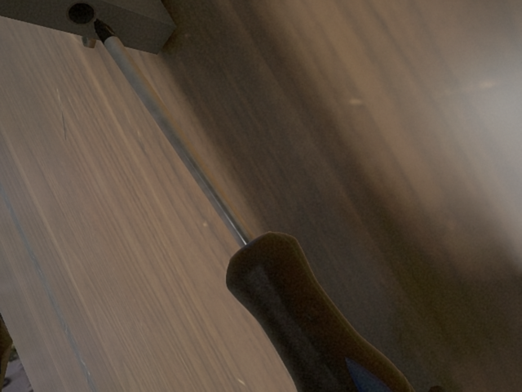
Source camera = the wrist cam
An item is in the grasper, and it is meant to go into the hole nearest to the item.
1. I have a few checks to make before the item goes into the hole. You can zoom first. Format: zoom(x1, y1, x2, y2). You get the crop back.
zoom(50, 0, 150, 100)
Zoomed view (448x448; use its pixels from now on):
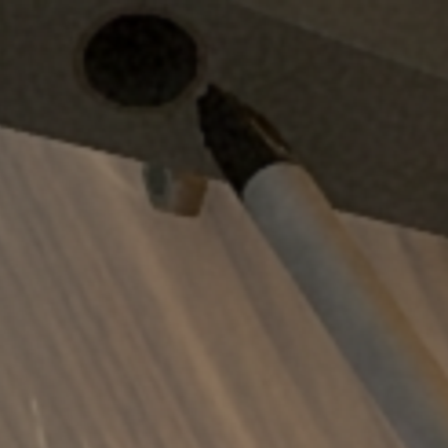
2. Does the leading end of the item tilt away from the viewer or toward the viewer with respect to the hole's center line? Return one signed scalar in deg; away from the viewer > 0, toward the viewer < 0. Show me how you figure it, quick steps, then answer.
Leading end at [212, 96]
30 mm back along its center line: [394, 366]
If it were straight, that would be at [372, 380]
The difference has a component of 1.7 px toward the viewer
At about 7.74 px/mm, that's 1.7 / 7.74 = 0.2 mm
Its rear end leans asin(0.2 / 30) = 0° that way
=> 0
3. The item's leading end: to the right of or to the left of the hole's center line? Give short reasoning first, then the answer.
Leading end at [212, 96], hole at [142, 62]
Gap along the axis ≈ 5.8 mm
Pushed straight in, it lands at [183, 44]
Its miss has a component of 45.4 px to the right
Scale that way ≈ 12.05 px/mm
Offset = 45.4 / 12.05 = 3.8 mm
=> Right
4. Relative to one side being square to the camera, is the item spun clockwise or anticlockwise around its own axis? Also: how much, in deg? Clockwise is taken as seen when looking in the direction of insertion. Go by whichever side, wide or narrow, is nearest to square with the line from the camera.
Anticlockwise, 24 deg
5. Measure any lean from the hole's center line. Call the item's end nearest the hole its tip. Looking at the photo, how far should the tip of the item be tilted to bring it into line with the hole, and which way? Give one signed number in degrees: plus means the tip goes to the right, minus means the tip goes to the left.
4°
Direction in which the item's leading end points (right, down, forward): [-0.57, -0.81, 0.14]
